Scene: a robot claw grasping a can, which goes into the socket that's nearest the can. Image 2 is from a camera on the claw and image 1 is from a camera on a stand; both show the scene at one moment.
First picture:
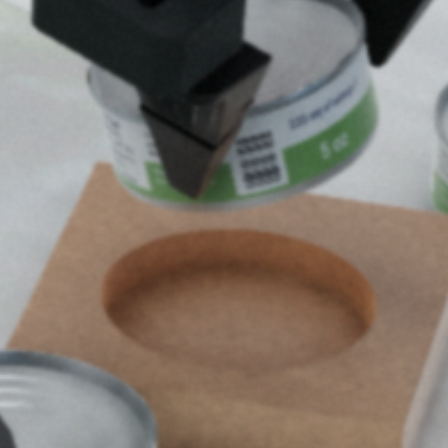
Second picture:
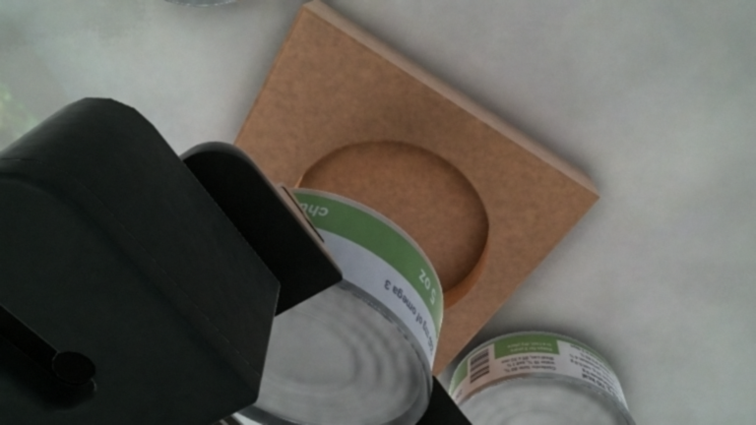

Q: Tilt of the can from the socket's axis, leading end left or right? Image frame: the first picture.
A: Right

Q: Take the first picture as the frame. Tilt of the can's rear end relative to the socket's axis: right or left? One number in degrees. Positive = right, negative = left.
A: -15

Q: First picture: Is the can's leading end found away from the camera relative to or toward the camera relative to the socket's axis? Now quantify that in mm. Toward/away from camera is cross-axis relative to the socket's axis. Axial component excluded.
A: Away, 16 mm

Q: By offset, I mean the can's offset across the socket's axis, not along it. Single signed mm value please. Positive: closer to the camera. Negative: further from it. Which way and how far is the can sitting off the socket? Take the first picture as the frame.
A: -16
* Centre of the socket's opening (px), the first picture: (238, 298)
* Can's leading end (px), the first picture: (248, 148)
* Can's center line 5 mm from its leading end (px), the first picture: (245, 134)
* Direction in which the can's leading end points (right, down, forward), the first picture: [0.20, 0.84, 0.50]
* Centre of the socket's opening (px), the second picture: (385, 237)
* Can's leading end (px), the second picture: (324, 280)
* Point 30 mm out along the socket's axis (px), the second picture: (374, 276)
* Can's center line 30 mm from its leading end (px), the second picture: (293, 350)
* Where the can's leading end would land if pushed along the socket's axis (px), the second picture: (349, 222)
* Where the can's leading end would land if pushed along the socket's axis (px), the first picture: (240, 271)

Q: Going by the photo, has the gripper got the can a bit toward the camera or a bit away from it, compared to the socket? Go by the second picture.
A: A bit toward the camera, 1 mm.

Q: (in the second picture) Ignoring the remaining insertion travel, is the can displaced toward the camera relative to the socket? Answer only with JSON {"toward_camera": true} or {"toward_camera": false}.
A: {"toward_camera": true}
